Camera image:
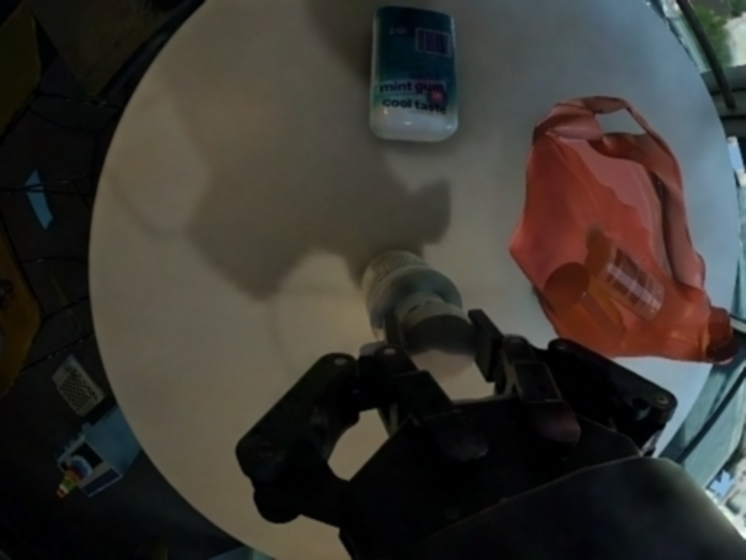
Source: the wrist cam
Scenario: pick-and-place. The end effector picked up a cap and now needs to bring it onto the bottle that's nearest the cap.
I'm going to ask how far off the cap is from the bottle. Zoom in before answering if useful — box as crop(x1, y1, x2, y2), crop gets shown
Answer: crop(390, 250, 540, 400)
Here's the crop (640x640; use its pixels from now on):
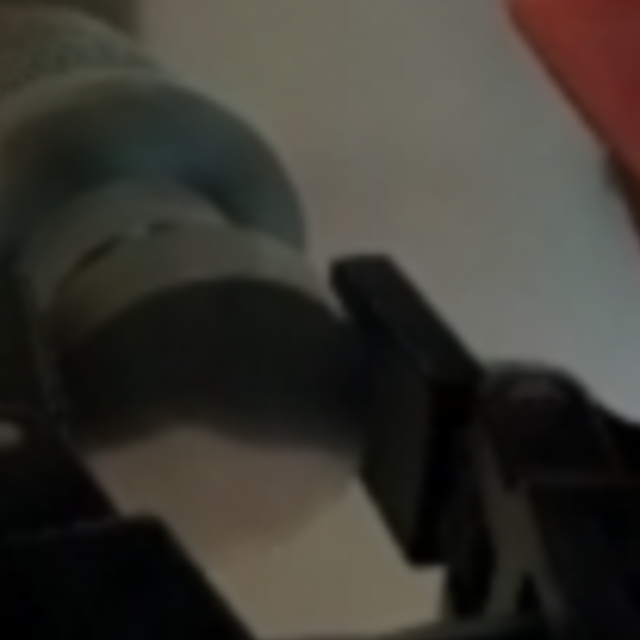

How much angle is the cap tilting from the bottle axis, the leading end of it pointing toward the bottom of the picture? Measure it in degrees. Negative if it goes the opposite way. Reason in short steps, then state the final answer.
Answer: Leading end at (187, 376)
10 mm back along its center line: (204, 421)
If it were straight, that would be at (213, 412)
The difference has a component of 9.7 px toward the bottom of the picture
At about 8.15 px/mm, that's 9.7 / 8.15 = 1.2 mm
Its tail end leans asin(1.2 / 10) = 7° that way, so its leading end points toward the top of the picture
Answer: -7

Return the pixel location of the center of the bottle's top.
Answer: (162, 343)

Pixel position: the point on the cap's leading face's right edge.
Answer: (345, 371)

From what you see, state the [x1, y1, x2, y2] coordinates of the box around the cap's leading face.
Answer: [21, 224, 346, 512]

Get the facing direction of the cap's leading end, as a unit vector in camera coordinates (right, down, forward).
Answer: [-0.03, -0.35, 0.94]

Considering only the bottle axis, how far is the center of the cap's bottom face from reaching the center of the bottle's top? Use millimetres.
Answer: 7.2 mm

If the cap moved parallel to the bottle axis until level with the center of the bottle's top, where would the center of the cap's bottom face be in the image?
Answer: (170, 353)
